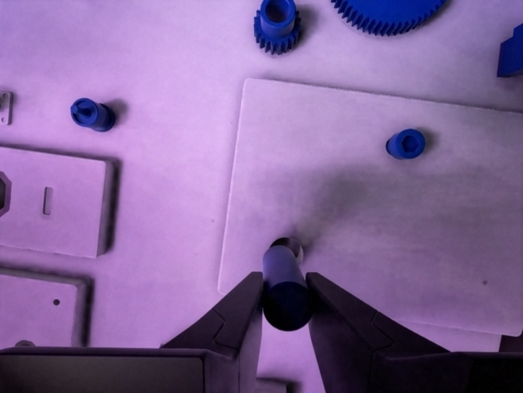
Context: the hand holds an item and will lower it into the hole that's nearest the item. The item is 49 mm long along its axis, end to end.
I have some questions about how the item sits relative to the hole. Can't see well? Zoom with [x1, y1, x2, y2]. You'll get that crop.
[230, 220, 330, 320]
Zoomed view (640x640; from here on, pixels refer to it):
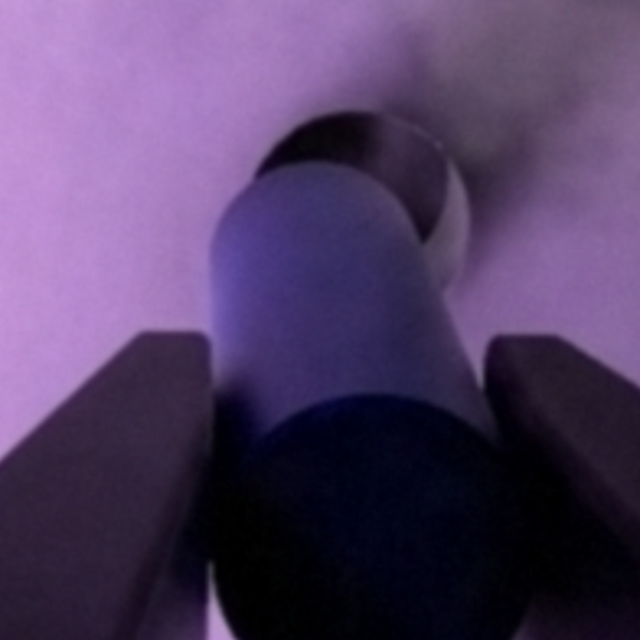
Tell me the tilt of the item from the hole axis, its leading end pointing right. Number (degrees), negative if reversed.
-1
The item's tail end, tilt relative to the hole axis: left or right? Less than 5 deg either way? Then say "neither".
neither
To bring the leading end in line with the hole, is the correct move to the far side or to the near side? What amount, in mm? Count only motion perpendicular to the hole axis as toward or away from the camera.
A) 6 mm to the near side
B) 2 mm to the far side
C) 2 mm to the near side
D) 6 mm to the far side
C
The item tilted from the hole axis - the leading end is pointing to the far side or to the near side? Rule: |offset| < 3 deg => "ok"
ok
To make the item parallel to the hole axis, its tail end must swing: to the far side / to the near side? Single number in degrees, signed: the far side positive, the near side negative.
0
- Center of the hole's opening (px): [357, 221]
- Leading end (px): [314, 265]
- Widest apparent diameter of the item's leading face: 213 px
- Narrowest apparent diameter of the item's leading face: 210 px
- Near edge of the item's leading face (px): [296, 161]
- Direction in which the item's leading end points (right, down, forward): [0.00, -0.06, 1.00]
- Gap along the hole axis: 4 mm
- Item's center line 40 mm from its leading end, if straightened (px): [341, 481]
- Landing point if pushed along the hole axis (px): [312, 251]
